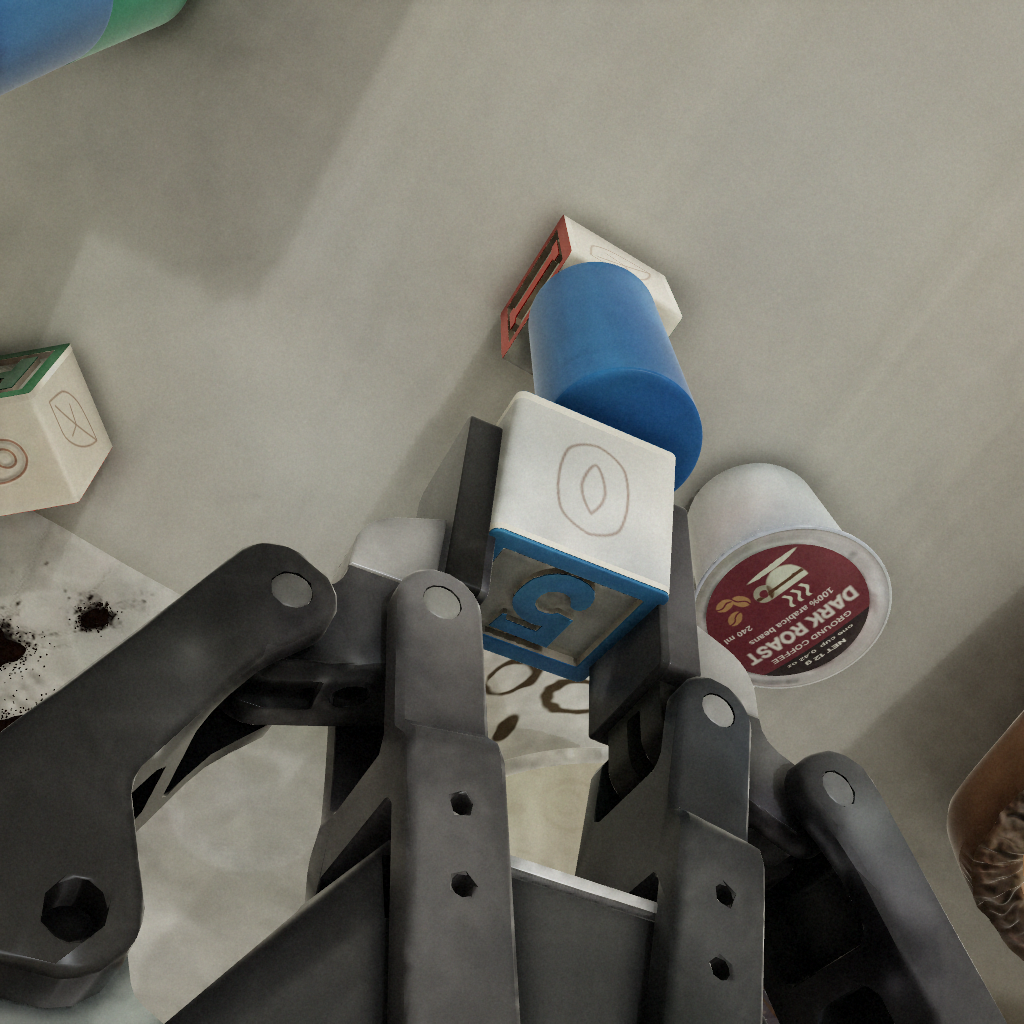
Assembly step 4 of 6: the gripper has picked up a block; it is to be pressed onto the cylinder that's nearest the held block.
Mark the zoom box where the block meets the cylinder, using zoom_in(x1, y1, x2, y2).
zoom_in(320, 280, 870, 830)
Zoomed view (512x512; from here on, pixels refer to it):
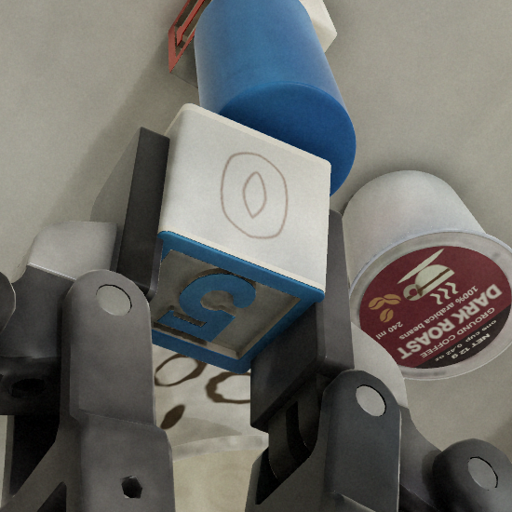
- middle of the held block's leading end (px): [223, 181]
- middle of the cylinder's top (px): [281, 151]
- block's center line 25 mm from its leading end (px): [208, 289]
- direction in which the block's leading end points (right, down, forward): [0.13, -0.75, 0.64]
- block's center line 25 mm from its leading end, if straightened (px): [232, 254]
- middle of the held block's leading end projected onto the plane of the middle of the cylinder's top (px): [221, 159]

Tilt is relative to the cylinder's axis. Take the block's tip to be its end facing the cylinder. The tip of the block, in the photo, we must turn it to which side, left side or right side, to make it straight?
left

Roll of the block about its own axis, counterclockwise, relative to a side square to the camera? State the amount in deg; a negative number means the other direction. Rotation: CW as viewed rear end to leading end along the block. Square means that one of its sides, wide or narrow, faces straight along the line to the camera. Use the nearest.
-21

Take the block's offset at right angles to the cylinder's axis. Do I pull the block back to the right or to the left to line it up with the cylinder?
right

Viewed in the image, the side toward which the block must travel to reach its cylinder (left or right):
Right

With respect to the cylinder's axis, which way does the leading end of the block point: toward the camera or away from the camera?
toward

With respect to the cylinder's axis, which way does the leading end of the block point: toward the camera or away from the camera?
toward
